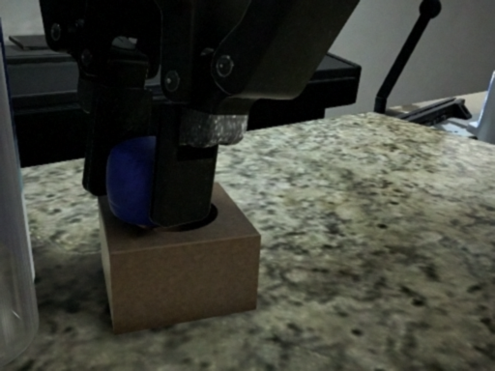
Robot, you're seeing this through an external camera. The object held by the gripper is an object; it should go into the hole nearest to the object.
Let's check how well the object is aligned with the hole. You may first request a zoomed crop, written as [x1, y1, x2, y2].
[70, 80, 270, 280]
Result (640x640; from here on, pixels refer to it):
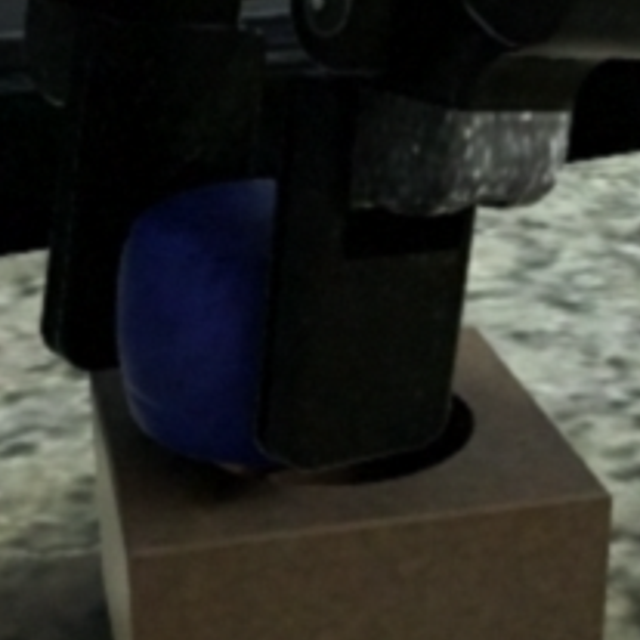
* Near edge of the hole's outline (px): (336, 486)
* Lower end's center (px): (271, 409)
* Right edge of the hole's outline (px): (474, 417)
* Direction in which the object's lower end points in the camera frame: [-0.04, 0.92, 0.39]
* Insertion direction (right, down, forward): [-0.05, 0.93, 0.37]
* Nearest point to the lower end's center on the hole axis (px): (332, 398)
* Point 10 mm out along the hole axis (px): (332, 338)
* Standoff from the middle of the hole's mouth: 0.0027 m
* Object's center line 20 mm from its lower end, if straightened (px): (267, 237)
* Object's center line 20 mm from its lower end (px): (265, 238)
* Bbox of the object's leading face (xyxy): [132, 355, 406, 472]
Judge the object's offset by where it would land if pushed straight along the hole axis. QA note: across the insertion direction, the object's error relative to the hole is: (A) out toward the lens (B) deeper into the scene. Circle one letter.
A
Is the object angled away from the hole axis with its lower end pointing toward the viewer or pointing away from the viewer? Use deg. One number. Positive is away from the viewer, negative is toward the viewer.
1
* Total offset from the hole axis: 0.0072 m
